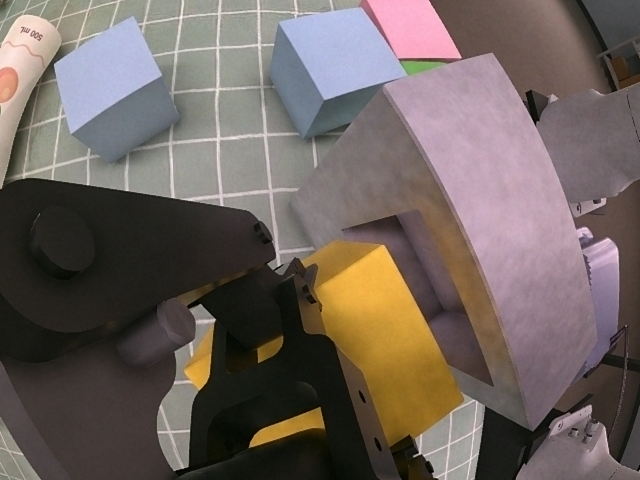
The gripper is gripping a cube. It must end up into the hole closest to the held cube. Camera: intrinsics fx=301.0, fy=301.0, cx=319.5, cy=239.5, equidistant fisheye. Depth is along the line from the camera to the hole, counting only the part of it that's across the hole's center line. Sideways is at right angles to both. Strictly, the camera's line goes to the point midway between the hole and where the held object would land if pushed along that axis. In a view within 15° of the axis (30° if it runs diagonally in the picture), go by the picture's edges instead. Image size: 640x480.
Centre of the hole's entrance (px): [409, 297]
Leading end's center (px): [394, 310]
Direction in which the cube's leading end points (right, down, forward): [0.84, -0.53, 0.12]
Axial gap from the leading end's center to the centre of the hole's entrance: 6.6 mm
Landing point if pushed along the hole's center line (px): [405, 301]
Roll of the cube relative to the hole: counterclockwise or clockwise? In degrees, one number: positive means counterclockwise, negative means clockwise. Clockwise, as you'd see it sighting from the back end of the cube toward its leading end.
-1
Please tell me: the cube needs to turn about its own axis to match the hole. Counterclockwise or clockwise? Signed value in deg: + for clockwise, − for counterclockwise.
-1
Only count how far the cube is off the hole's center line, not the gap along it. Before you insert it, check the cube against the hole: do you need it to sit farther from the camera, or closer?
Closer
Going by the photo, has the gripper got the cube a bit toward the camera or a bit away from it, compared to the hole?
A bit away from the camera, 6.6 mm.
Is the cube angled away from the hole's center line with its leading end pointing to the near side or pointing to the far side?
Near side
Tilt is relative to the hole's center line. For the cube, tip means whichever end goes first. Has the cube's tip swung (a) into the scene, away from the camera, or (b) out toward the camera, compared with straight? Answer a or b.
b
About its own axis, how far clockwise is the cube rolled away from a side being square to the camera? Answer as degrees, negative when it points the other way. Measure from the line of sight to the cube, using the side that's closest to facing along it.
25
